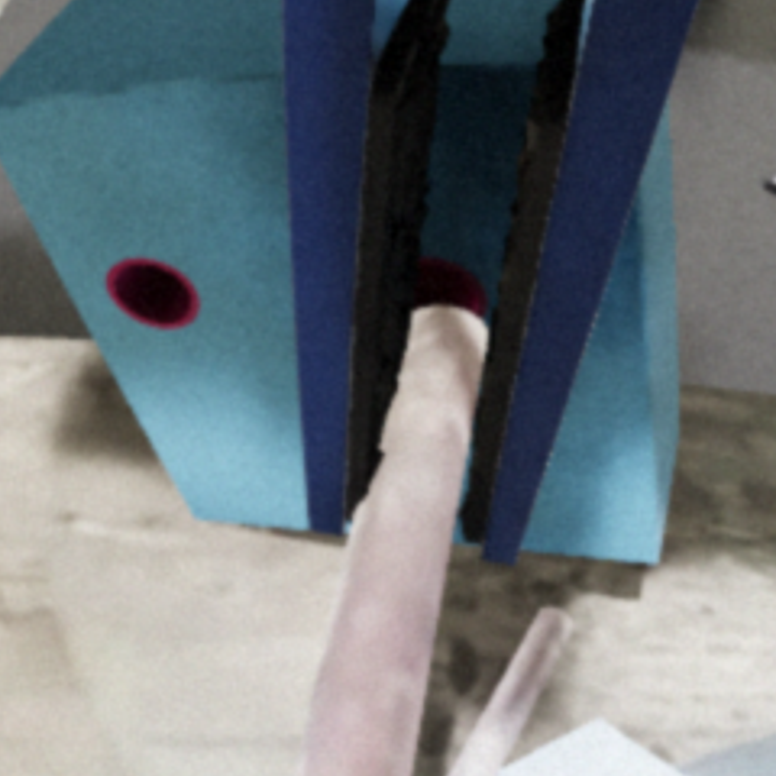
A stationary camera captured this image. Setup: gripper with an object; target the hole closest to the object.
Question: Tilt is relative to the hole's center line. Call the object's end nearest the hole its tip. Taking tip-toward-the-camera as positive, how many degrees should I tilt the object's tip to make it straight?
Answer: 2 degrees
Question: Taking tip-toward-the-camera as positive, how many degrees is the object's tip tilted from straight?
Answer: -2 degrees
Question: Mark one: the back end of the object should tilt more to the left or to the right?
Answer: left
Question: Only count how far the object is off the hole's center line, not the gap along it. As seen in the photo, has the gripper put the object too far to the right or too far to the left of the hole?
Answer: It has put it too far to the right.
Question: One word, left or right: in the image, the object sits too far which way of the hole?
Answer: right
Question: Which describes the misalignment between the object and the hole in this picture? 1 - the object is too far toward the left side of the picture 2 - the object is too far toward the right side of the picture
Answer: 2
